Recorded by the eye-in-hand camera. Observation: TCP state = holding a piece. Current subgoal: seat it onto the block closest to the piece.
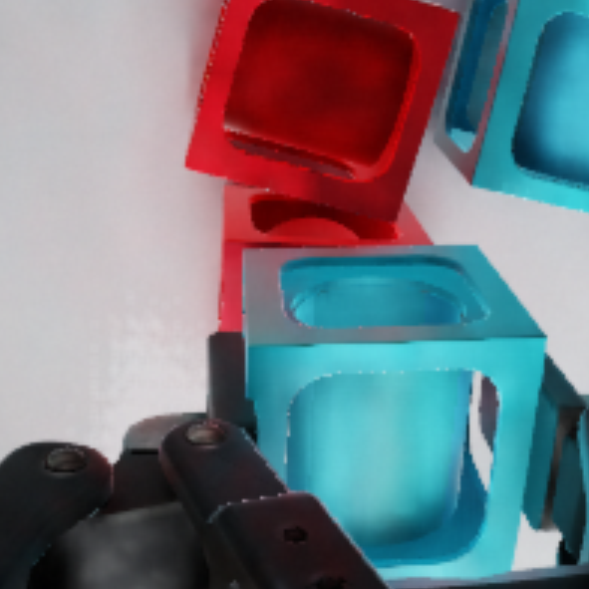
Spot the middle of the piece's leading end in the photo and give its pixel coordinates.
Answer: (357, 355)

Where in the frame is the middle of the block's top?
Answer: (325, 346)

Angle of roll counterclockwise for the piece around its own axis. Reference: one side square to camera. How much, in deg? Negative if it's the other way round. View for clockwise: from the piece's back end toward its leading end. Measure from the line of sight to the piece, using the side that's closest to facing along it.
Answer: -21

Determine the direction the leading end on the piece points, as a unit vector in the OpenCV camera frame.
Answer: [0.01, -0.28, 0.96]

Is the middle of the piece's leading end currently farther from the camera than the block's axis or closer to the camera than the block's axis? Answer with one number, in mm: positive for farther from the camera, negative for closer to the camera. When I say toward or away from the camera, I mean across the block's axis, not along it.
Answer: -3.9

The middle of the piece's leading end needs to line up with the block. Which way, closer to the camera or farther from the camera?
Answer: Farther

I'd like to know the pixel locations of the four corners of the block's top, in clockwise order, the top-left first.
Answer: (222, 240), (440, 246), (417, 440), (215, 437)

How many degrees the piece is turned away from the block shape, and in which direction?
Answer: 2° counterclockwise

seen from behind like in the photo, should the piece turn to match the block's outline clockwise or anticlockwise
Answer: clockwise

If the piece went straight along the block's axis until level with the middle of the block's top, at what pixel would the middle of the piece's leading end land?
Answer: (346, 322)

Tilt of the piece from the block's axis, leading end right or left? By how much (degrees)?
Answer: Left, 1°

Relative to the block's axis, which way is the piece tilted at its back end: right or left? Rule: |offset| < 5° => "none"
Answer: none

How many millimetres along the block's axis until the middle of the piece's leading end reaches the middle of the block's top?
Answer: 16.9 mm

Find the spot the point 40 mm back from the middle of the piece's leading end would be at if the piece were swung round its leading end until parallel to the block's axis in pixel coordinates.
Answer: (389, 460)
